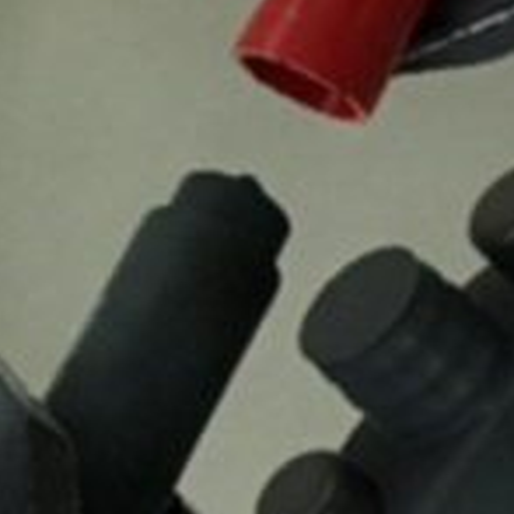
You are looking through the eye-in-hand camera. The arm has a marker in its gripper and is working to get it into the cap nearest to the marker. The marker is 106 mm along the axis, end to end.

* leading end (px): [251, 177]
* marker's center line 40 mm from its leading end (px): [109, 441]
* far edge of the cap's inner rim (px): [292, 99]
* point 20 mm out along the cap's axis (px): [225, 226]
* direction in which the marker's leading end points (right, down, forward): [0.47, -0.79, 0.39]
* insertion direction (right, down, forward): [0.47, -0.88, 0.04]
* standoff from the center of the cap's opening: 12.8 mm
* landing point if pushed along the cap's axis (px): [299, 88]
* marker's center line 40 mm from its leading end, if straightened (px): [103, 458]
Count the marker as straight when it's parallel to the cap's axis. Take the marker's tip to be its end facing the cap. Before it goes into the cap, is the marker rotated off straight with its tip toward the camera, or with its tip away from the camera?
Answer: It's rotated with its tip away from the camera.
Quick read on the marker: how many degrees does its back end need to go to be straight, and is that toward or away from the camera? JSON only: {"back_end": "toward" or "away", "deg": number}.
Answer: {"back_end": "away", "deg": 20.4}
